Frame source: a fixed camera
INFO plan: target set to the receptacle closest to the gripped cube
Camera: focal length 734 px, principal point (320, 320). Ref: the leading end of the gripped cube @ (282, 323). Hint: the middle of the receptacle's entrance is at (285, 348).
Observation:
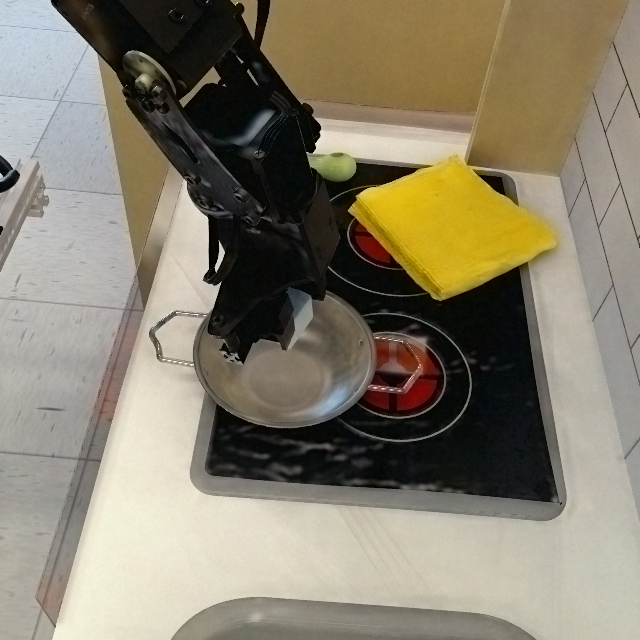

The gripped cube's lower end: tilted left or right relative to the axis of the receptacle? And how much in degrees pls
right, 4 degrees
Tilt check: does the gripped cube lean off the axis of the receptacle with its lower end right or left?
right
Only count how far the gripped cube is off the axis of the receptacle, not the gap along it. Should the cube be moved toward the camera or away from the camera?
toward the camera
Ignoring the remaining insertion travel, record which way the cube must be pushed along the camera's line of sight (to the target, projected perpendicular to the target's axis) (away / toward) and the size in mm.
Toward, 13 mm
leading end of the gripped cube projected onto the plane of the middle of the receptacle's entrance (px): (282, 328)
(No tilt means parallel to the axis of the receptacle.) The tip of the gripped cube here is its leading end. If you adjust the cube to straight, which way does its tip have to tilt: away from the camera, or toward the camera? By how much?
Toward the camera, 11 degrees
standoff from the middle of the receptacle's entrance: 5 mm
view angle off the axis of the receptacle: 38 degrees
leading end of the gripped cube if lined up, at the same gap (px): (285, 342)
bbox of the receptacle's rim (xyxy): [200, 285, 370, 421]
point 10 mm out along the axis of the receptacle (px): (286, 336)
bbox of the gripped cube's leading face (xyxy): [250, 296, 313, 351]
